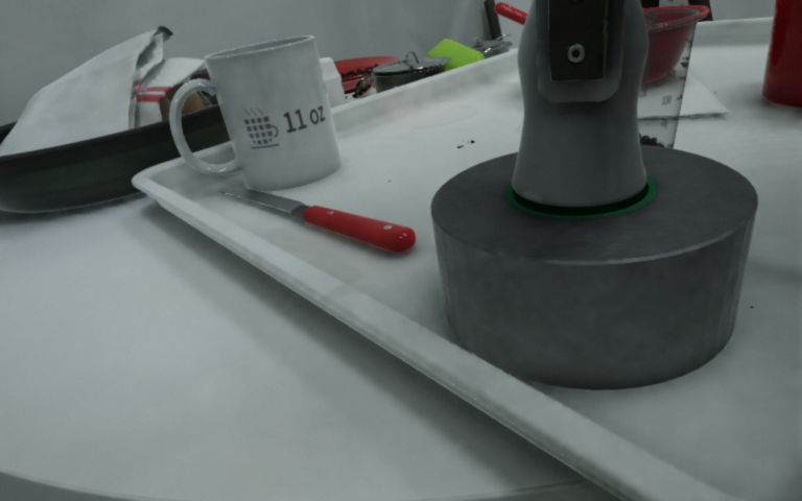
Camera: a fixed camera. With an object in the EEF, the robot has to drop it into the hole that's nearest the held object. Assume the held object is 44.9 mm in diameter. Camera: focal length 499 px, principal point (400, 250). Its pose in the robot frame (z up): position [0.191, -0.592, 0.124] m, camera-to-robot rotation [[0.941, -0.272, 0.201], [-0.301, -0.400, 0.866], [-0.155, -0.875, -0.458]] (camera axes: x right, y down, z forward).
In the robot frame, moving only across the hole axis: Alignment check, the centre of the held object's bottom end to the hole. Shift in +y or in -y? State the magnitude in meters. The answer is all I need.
0.0003 m +y
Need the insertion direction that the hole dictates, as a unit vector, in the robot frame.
[0.00, 0.00, -1.00]
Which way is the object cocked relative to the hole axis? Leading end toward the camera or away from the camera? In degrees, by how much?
0°
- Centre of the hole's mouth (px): (577, 188)
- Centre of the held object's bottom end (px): (576, 181)
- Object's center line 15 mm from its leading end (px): (577, 140)
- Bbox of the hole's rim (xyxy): [512, 166, 648, 215]
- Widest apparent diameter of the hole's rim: 136 px
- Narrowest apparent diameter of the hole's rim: 49 px
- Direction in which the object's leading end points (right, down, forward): [0.14, 0.87, 0.47]
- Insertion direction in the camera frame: [0.16, 0.88, 0.46]
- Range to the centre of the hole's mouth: 19.2 cm
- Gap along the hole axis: 0.0029 m
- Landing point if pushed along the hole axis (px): (576, 189)
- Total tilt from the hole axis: 1°
